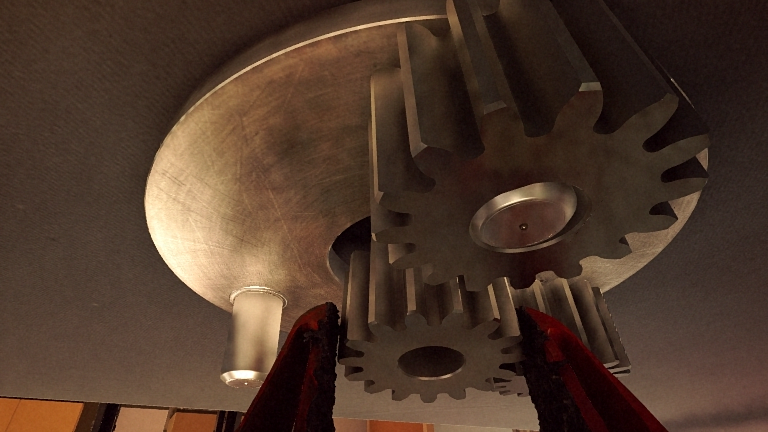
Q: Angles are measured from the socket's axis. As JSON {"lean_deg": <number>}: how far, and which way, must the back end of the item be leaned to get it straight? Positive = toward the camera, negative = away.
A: {"lean_deg": -11}

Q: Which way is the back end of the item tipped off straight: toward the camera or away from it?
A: The back end is tipped toward the camera.
